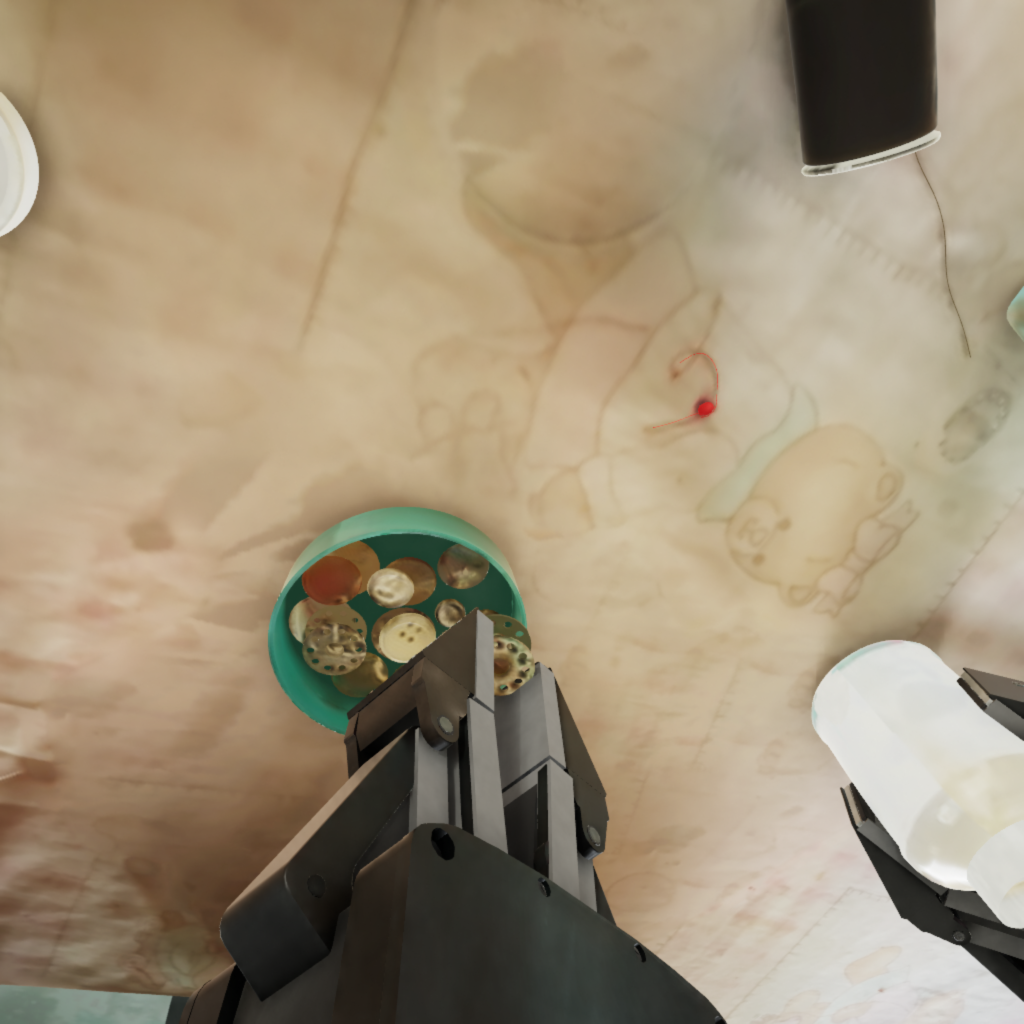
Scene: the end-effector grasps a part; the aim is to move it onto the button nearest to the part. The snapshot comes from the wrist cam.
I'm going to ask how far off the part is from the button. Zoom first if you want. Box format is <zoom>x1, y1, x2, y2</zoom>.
<zoom>410, 490, 620, 700</zoom>
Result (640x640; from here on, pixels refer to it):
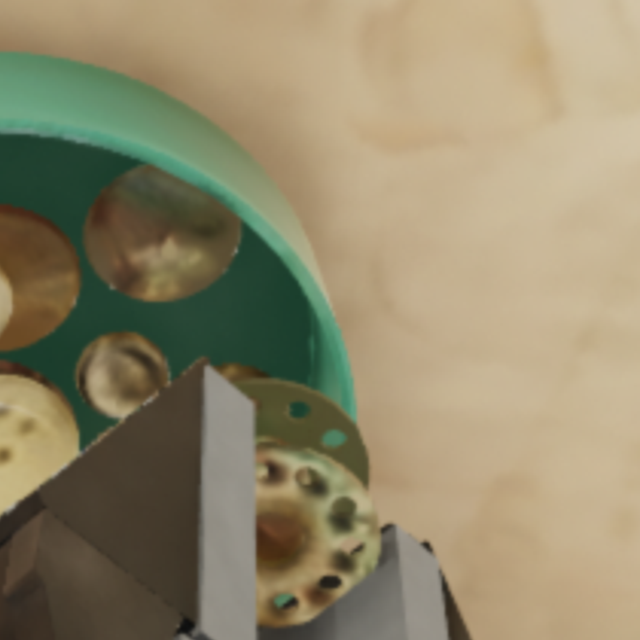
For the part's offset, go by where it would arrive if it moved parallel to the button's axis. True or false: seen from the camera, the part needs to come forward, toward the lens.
True
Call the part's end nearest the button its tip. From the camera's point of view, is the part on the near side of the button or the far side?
The far side.
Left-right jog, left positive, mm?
5.2 mm
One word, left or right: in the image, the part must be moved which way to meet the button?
left
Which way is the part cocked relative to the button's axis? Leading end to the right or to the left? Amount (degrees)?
right, 7°
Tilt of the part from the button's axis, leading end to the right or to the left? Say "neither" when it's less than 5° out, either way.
right
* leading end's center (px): (264, 466)
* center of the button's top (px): (163, 237)
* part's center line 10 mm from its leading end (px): (266, 531)
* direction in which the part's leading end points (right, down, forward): [-0.03, -0.44, 0.90]
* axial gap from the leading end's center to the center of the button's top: 39.9 mm
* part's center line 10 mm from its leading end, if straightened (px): (280, 530)
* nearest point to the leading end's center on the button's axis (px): (205, 444)
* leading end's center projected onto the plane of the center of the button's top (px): (215, 258)
